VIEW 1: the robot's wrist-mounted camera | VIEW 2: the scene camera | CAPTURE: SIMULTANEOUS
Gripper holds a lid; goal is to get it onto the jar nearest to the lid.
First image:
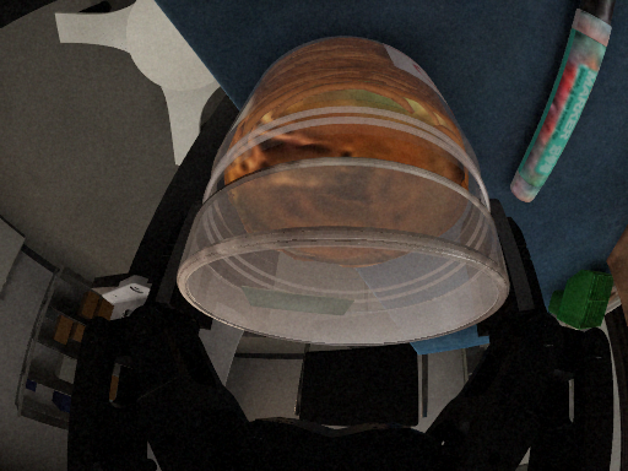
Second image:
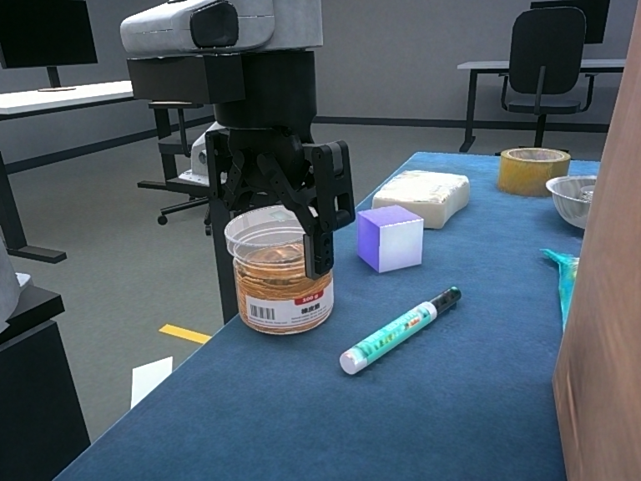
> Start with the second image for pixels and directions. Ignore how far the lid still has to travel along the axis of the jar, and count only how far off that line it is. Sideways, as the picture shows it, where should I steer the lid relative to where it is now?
Further right

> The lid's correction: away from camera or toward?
Away from the camera.

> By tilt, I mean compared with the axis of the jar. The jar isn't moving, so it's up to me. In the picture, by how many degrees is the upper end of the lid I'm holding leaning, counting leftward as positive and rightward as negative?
3.6°

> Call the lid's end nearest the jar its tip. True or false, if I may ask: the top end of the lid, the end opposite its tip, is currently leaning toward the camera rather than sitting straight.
True

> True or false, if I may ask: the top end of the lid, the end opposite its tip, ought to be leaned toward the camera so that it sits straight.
False
